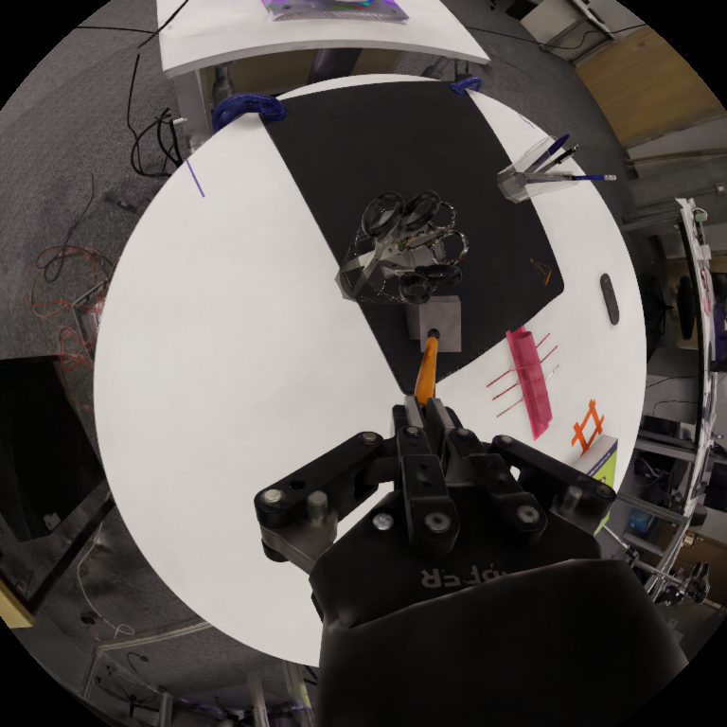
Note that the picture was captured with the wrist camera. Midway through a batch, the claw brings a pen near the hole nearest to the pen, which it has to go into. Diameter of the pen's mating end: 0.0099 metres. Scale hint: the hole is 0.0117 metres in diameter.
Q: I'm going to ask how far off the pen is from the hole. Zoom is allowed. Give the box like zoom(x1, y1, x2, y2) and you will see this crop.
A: zoom(390, 300, 490, 400)
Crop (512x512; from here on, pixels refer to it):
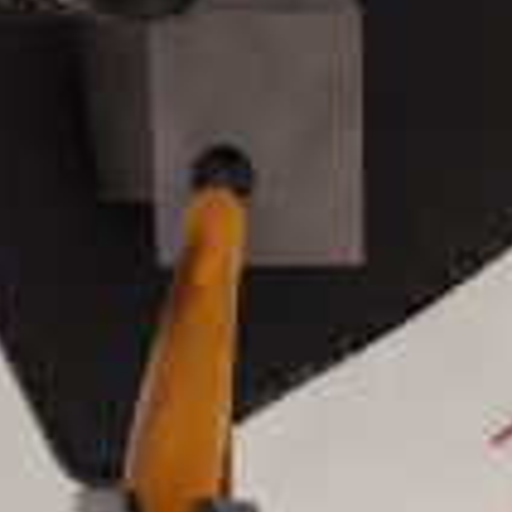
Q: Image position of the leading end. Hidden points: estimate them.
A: [221, 178]
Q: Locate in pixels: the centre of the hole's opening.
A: [222, 177]
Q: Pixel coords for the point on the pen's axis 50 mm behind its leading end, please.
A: [204, 295]
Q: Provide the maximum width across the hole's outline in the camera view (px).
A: 64 px
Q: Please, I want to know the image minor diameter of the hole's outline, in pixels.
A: 62 px
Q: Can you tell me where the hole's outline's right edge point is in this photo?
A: [255, 180]
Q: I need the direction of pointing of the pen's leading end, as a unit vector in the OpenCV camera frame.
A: [0.26, -0.44, 0.86]
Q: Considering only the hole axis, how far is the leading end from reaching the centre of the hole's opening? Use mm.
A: Can't tell exactly when looking along the axis: about 0 to 8 mm. A side view would settle it.
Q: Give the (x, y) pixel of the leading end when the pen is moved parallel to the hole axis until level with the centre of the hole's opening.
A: [222, 175]
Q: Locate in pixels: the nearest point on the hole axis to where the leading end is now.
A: [222, 180]
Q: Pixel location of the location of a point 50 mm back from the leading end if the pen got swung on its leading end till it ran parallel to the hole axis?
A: [211, 259]
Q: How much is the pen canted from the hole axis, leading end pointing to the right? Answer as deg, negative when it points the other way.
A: +1
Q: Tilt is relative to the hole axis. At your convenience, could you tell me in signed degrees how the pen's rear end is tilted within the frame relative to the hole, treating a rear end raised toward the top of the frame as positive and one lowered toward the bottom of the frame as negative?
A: -7°
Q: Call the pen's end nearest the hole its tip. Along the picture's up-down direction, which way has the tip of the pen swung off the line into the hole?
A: Upward
